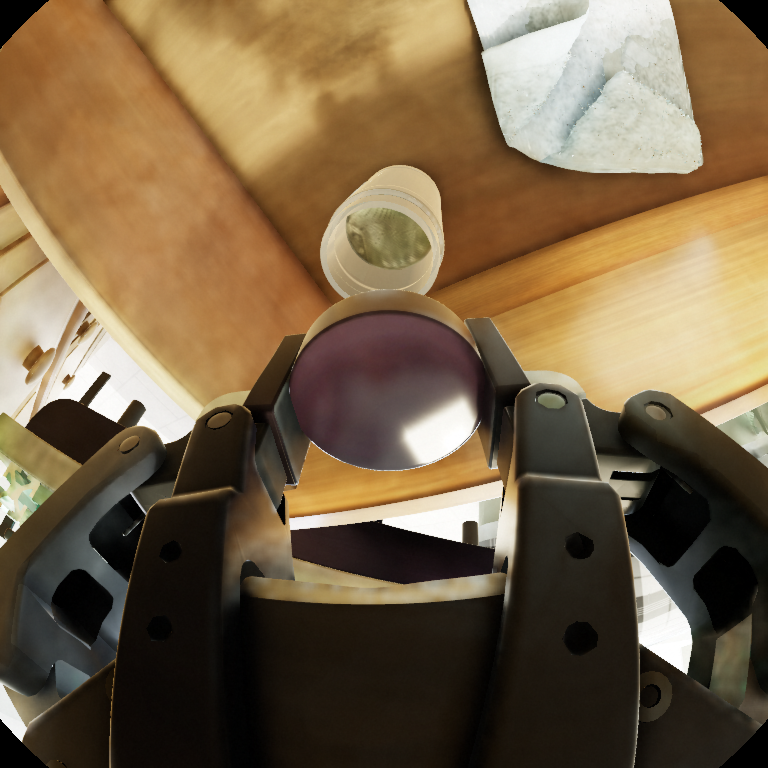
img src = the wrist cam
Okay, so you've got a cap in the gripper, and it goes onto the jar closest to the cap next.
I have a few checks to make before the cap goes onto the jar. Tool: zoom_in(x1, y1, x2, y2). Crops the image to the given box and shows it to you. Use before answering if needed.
zoom_in(220, 160, 570, 510)
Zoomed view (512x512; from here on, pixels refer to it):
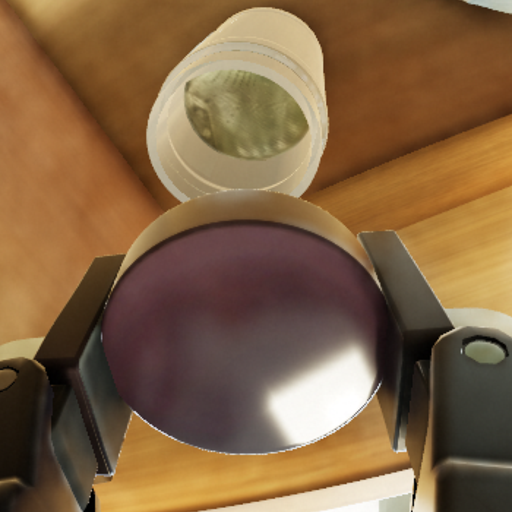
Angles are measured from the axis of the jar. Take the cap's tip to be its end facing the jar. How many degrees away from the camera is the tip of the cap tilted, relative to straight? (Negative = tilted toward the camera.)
8°
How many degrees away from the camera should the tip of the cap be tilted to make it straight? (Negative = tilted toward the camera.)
-8°
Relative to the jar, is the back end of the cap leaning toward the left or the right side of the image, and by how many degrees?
Toward the right side, 4 degrees
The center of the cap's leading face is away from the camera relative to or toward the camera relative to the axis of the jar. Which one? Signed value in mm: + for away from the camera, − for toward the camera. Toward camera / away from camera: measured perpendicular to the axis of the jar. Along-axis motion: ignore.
11.5
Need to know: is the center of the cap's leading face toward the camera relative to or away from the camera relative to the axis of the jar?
Away
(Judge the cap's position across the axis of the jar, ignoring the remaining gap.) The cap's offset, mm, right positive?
9.9 mm
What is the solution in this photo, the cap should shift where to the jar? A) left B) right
A
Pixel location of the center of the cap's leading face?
(246, 314)
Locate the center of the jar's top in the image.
(232, 145)
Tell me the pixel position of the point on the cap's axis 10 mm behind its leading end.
(246, 351)
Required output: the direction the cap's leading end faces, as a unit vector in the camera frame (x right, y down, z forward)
[0.02, -0.58, 0.81]
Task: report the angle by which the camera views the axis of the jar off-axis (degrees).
23 degrees
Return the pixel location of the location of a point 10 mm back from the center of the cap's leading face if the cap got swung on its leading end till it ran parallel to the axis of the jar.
(239, 357)
